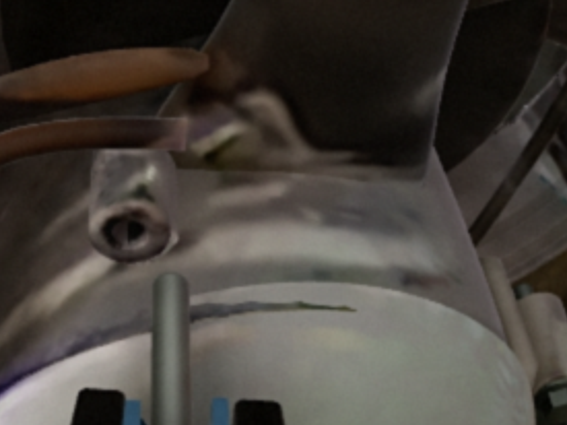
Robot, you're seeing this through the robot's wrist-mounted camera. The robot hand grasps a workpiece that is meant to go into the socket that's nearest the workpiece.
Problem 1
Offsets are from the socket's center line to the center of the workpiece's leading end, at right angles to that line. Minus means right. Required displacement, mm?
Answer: 7 mm

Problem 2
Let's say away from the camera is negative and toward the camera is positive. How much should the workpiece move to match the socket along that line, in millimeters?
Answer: -4 mm

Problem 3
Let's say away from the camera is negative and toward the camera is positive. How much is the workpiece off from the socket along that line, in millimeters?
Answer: +4 mm

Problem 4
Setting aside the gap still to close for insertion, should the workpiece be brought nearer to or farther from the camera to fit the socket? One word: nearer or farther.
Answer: farther
